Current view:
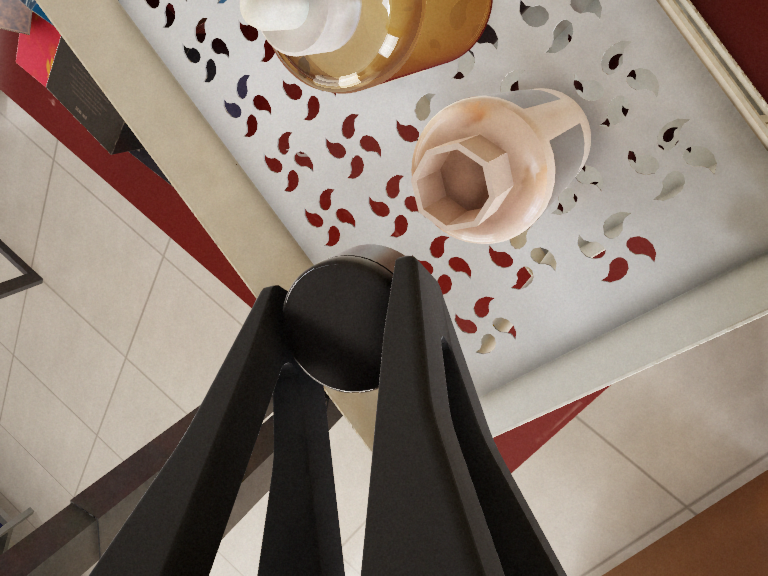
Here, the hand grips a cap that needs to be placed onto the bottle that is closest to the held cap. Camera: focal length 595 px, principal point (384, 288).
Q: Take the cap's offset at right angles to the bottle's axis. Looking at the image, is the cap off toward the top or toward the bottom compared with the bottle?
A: It's off toward the bottom of the image.
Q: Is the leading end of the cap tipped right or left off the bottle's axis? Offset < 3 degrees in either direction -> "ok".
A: Left
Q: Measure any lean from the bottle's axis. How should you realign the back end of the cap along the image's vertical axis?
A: Tilt it down
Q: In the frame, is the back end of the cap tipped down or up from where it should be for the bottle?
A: up
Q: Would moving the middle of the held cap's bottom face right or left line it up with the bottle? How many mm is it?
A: 5.7 mm right
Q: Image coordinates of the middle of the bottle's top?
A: (451, 188)
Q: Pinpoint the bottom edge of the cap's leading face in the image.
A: (371, 361)
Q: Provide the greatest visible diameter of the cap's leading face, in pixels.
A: 122
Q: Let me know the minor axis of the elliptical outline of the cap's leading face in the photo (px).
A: 110
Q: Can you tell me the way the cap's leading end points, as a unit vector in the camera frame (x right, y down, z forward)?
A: [0.32, -0.24, 0.92]
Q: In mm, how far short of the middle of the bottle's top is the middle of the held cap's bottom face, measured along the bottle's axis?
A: 30.0 mm
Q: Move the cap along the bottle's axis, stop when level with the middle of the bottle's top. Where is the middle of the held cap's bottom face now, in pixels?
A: (427, 261)
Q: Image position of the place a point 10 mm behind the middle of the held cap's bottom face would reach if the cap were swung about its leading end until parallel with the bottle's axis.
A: (351, 322)
